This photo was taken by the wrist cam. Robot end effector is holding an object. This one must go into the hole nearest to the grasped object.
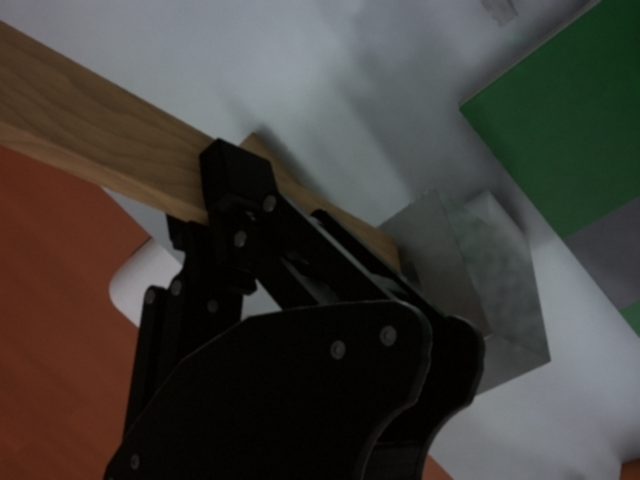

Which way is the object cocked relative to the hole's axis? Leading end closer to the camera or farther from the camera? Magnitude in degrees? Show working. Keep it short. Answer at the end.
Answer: Leading end at (392, 271)
50 mm back along its center line: (289, 221)
If it were straight, that would be at (288, 219)
The difference has a component of 2.0 px closer to the camera
At about 2.13 px/mm, that's 2.0 / 2.13 = 0.9 mm
Its tail end leans asin(0.9 / 50) = 1° that way, so its leading end points farther from the camera
Answer: Farther, 1 deg
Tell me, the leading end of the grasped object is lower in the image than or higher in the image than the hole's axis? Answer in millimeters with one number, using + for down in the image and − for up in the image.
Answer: -4.5
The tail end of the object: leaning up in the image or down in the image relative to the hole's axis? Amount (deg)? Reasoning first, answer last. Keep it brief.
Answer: Leading end at (392, 271)
50 mm back along its center line: (289, 221)
If it were straight, that would be at (288, 219)
The difference has a component of 1.6 px down in the image
At about 3.5 px/mm, that's 1.6 / 3.5 = 0.5 mm
Its tail end leans asin(0.5 / 50) = 1° that way, so its leading end points up in the image
Answer: Down, 1 deg
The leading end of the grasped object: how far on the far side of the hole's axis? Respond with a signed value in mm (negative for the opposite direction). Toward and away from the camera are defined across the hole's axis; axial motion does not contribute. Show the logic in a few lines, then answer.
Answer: Leading end at (392, 271), hole at (413, 296)
Gap along the axis ≈ 1.2 mm
Pushed straight in, it lands at (394, 272)
Its miss has a component of 27.0 px farther from the camera
Scale that way ≈ 2.31 px/mm
Offset = 27.0 / 2.31 = 11.7 mm
Answer: 11.7
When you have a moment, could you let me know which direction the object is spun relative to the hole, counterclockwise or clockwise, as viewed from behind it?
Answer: Clockwise
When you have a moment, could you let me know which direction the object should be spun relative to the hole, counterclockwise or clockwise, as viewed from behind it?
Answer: Counterclockwise
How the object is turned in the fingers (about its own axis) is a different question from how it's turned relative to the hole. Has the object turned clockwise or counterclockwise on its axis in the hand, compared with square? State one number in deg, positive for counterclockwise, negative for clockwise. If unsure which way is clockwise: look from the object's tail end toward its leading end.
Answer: -7
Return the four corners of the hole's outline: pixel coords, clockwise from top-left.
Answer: (394, 271), (412, 260), (434, 324), (414, 335)
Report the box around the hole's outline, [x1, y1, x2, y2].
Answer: [394, 260, 434, 335]
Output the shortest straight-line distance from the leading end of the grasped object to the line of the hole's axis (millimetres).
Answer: 12.5 mm
